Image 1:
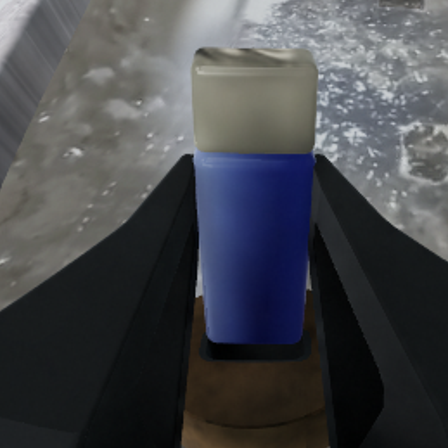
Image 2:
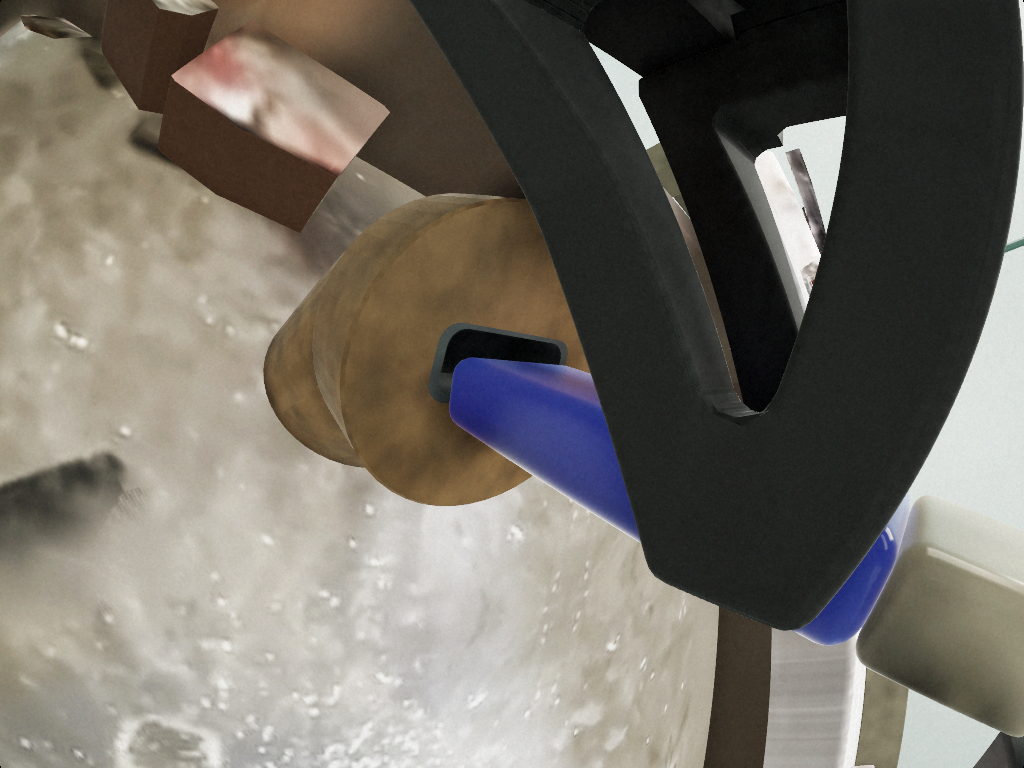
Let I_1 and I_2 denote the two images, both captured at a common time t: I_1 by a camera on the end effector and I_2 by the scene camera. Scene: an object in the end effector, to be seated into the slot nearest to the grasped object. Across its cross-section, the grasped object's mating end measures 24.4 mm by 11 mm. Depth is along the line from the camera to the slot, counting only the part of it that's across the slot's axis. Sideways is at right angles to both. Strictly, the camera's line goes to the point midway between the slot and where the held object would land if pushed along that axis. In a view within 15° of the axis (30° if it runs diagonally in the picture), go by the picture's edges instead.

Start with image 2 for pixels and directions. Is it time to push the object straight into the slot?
Not yet. Swing the object's rear end 6 deg toward the bottom of the picture and 8 deg away from the viewer, pivoting on its leading end. Twist it 3 deg clockwise, as seen from its rear end. Shift the object 2.7 mm toward the top of the picture and 1.4 mm toward the viewer. Then slide it straight in.
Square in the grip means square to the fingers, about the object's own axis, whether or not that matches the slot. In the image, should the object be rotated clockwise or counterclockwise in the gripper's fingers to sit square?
counterclockwise
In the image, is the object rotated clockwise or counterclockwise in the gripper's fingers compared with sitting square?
clockwise
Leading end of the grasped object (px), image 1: (254, 332)
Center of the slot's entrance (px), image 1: (255, 345)
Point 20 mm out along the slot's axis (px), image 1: (249, 289)
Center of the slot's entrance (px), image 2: (505, 369)
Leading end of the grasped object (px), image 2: (508, 390)
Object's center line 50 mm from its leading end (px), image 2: (798, 521)
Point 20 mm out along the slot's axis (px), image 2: (589, 421)
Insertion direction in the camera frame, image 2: [-0.59, -0.39, 0.71]
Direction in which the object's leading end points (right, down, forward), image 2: [-0.56, -0.24, 0.80]
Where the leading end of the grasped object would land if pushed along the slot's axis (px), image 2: (501, 385)
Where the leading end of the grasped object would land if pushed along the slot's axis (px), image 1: (254, 337)
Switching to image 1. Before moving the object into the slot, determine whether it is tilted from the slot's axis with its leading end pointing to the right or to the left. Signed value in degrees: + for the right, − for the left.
-4
